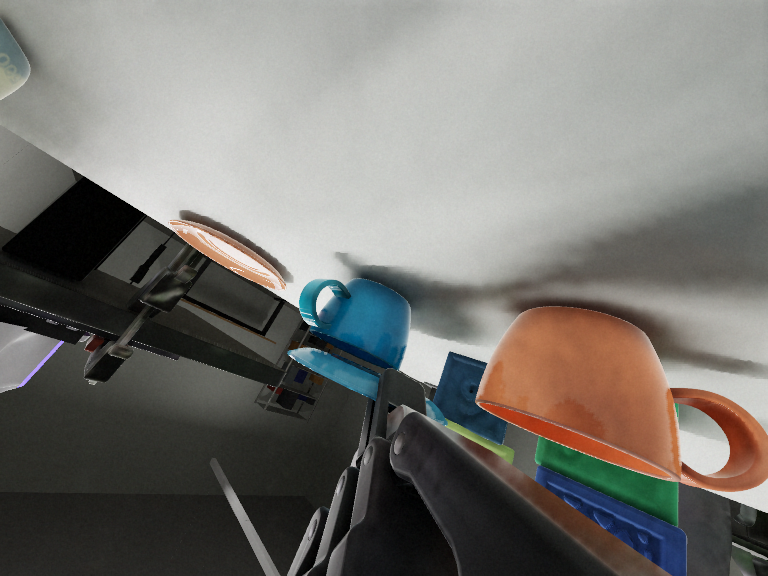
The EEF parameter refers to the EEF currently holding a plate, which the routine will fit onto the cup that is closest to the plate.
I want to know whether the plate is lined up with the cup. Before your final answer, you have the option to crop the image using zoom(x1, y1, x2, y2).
zoom(200, 260, 460, 520)
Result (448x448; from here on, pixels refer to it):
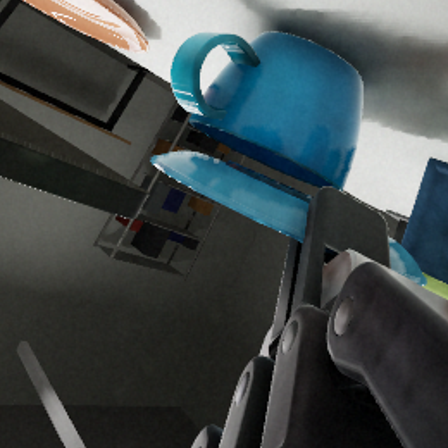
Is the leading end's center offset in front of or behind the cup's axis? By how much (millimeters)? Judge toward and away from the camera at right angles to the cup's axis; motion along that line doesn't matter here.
Unclear from this view: probably between 17.0 mm in front and 8.0 mm behind. I'd look again from closer, or from another side.
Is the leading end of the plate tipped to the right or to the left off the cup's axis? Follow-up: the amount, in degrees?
left, 1 deg
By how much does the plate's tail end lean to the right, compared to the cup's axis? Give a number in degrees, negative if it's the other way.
1
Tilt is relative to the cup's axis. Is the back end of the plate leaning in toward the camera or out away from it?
away
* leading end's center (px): (297, 190)
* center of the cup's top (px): (264, 158)
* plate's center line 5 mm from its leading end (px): (291, 204)
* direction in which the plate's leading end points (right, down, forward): [0.39, -0.88, 0.28]
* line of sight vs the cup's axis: 85 deg
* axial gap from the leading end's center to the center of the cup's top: 5.2 mm
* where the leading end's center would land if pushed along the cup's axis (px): (303, 176)
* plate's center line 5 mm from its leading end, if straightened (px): (291, 204)
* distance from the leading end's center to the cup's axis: 15.1 mm
